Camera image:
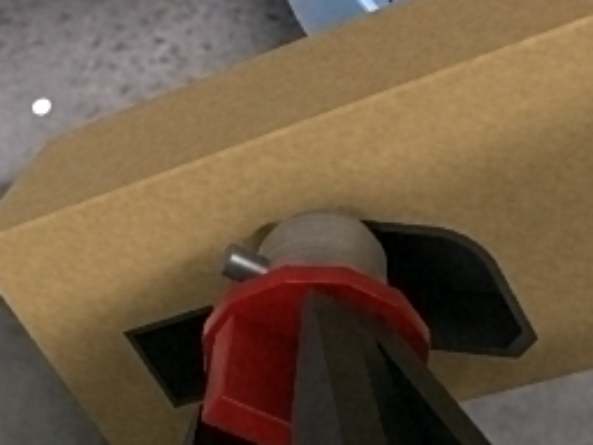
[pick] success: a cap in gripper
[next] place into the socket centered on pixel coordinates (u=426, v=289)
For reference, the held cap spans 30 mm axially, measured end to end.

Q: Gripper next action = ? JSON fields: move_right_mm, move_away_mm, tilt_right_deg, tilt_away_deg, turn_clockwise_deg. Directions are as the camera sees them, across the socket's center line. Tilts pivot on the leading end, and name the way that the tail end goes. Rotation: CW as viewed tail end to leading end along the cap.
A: {"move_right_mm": 14.4, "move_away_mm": 4.8, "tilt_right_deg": -7, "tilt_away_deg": -5, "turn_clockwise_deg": 0}
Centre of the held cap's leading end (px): [323, 248]
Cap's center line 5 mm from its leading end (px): [321, 276]
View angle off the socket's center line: 40 degrees
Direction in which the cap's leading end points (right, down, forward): [0.03, -0.51, 0.86]
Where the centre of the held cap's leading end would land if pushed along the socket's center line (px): [325, 240]
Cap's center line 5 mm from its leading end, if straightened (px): [316, 272]
